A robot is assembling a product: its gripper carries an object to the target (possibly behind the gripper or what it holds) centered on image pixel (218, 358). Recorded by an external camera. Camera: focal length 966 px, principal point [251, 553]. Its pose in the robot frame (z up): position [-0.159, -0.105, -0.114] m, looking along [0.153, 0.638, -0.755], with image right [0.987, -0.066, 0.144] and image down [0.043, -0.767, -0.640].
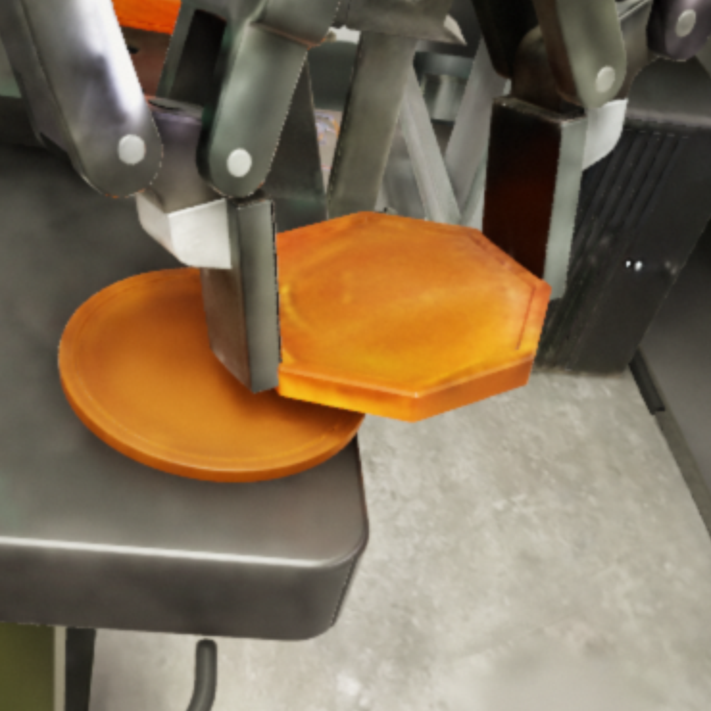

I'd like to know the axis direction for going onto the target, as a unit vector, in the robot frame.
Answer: [0.00, 0.00, -1.00]
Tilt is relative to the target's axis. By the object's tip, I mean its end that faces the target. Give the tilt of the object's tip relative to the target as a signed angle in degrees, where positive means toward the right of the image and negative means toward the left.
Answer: +9°
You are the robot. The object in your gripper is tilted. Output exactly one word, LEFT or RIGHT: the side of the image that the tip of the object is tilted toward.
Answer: RIGHT
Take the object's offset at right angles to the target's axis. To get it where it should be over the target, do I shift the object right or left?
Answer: left
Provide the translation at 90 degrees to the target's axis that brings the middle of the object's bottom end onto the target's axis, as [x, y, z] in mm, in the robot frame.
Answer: [-34.8, -4.6, 0.0]
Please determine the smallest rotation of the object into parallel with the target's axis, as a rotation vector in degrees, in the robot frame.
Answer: [2, 9, 0]
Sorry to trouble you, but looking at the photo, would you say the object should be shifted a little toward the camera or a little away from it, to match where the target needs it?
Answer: toward
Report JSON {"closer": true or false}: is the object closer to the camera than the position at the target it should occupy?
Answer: {"closer": false}
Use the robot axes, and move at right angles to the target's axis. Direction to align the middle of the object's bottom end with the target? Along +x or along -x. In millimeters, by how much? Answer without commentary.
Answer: -x, 34.8 mm
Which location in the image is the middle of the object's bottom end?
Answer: [384, 320]
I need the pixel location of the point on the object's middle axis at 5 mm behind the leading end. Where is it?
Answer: [386, 300]
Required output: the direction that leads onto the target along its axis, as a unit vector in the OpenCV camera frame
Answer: [-0.14, 0.64, 0.75]
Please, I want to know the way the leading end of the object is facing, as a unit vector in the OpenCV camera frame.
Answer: [0.01, 0.66, 0.75]
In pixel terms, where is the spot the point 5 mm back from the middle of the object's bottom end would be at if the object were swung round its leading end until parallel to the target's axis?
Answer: [390, 301]
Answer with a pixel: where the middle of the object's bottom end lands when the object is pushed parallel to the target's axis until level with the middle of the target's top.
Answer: [373, 357]
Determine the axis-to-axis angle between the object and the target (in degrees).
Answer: 9°
